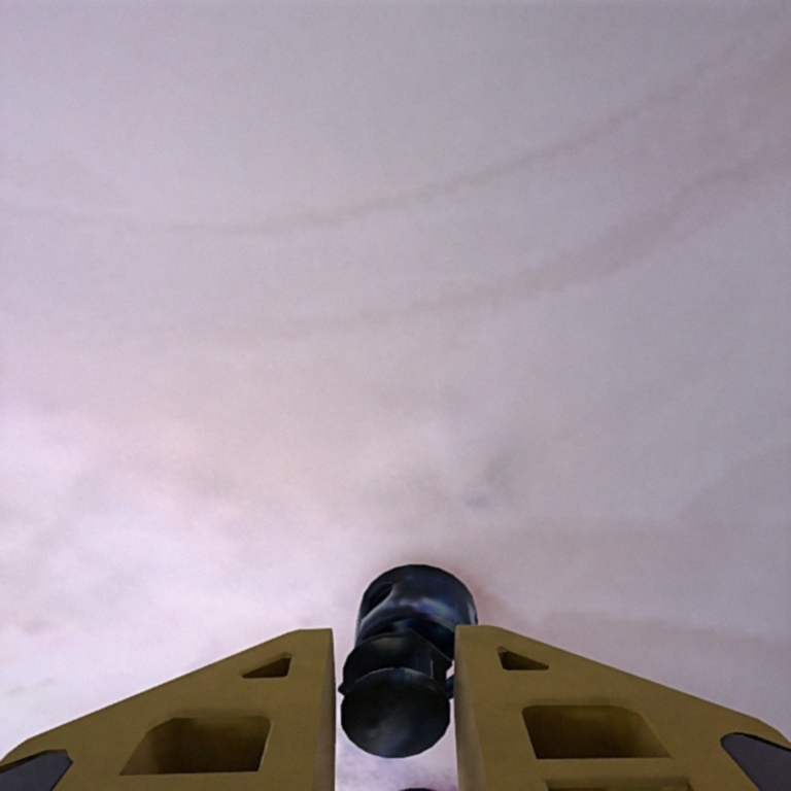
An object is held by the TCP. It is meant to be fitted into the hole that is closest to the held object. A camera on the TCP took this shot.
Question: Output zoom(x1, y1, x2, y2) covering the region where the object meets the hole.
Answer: zoom(290, 560, 510, 780)
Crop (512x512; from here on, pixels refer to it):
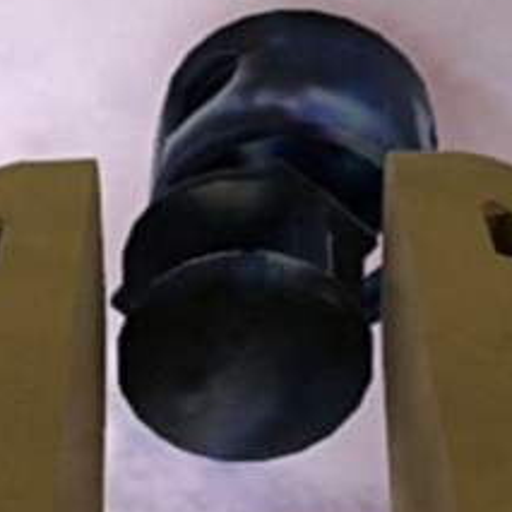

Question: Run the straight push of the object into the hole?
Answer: Not yet. Swing the object's rear end 4 deg left, pivoting on its leading end. Move the object 0.003 m right. Then slide it straight in.
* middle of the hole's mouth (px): (292, 236)
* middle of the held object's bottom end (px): (243, 262)
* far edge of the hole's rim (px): (285, 327)
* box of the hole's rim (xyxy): [172, 140, 413, 327]
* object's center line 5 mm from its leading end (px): (244, 332)
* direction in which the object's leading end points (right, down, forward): [-0.02, -0.39, 0.92]
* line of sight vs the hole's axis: 43 deg
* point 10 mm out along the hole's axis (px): (285, 380)
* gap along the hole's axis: 0.002 m
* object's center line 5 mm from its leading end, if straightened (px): (237, 333)
